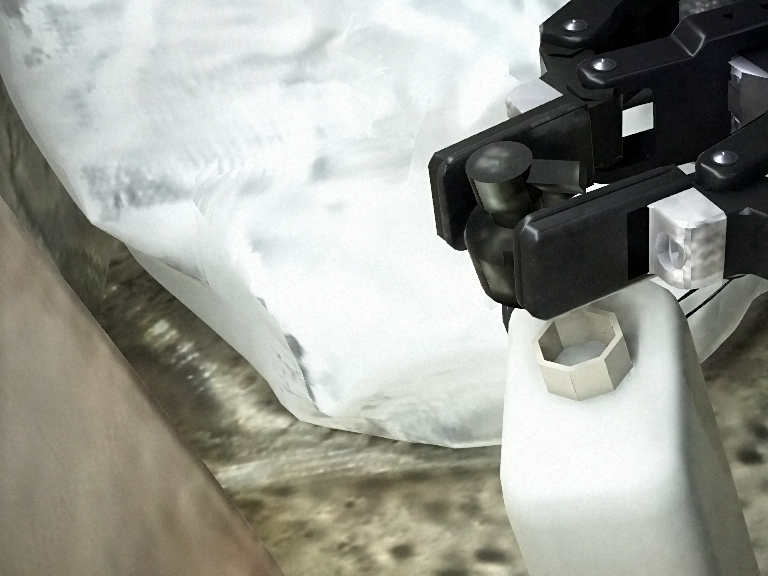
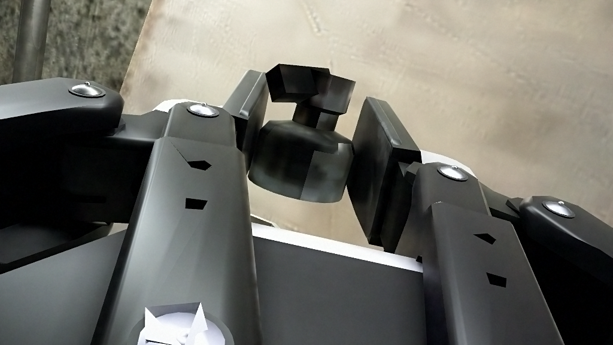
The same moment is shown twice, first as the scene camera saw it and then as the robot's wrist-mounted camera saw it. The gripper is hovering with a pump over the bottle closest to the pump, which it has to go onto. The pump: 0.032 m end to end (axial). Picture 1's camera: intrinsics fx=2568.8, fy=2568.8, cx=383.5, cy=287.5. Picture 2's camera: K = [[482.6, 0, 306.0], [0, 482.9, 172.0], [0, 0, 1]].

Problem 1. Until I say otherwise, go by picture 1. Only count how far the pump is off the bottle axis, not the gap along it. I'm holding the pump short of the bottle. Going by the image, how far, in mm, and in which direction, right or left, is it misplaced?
2.9 mm, left

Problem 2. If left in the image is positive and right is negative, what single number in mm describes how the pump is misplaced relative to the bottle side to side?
+2.9 mm

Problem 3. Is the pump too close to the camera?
No.

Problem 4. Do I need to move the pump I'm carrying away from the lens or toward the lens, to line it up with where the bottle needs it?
I need to move it toward the lens.

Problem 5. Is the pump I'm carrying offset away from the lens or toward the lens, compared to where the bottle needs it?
It's offset away from the lens.
